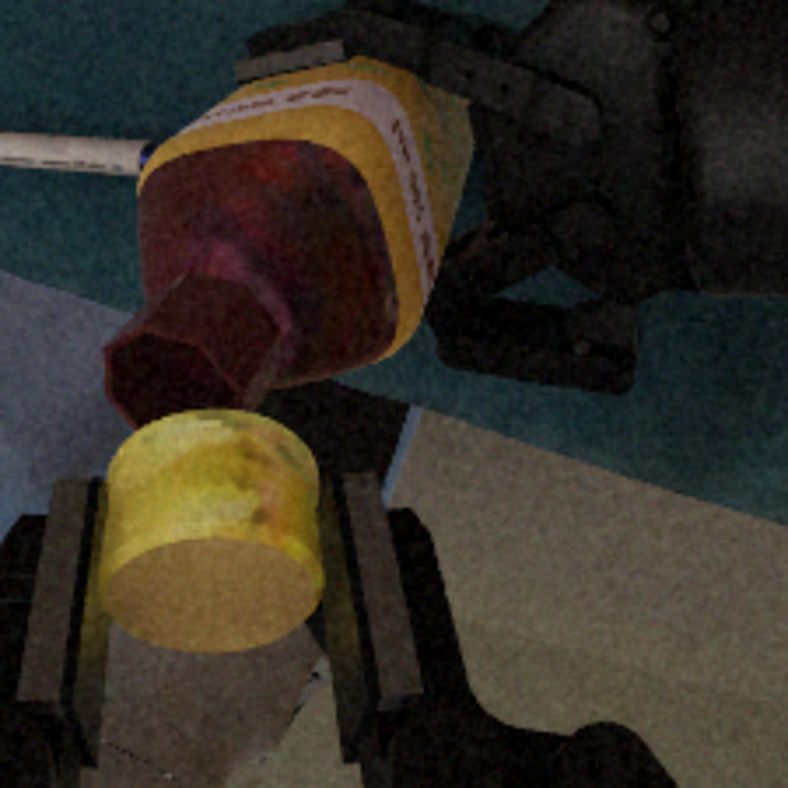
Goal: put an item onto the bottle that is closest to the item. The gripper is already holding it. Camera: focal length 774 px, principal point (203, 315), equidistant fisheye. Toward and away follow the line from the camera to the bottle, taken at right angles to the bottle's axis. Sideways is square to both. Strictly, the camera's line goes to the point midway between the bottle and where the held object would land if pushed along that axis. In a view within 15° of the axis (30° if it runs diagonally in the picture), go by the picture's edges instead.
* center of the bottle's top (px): (170, 395)
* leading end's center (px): (212, 486)
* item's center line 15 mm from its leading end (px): (213, 559)
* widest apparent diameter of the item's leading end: 210 px
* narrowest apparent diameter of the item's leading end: 146 px
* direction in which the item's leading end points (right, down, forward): [0.00, -0.54, 0.84]
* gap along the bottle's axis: 13 mm
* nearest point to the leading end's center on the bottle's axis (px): (136, 440)
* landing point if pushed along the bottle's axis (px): (241, 437)
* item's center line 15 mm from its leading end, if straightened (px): (172, 552)
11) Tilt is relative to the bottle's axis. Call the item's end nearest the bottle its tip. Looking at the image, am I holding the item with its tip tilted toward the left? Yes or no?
Yes
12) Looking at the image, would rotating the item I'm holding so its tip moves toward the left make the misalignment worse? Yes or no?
Yes
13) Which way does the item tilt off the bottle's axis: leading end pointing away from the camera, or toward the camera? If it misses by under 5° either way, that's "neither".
away
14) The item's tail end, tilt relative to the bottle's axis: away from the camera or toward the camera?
toward
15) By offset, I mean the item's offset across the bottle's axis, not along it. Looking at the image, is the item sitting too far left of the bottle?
No
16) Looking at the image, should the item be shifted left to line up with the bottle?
Yes
